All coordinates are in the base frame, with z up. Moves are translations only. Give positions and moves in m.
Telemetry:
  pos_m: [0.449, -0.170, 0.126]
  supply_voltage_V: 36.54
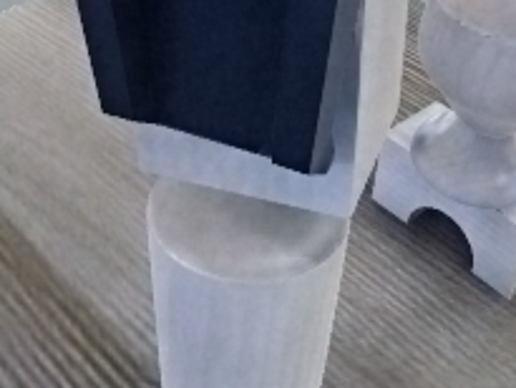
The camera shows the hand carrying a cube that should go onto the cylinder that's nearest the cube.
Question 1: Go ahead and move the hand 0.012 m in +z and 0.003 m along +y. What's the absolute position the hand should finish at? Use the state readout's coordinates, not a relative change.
[0.449, -0.167, 0.138]
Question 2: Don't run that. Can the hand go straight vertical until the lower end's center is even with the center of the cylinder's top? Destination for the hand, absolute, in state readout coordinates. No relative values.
[0.449, -0.170, 0.117]
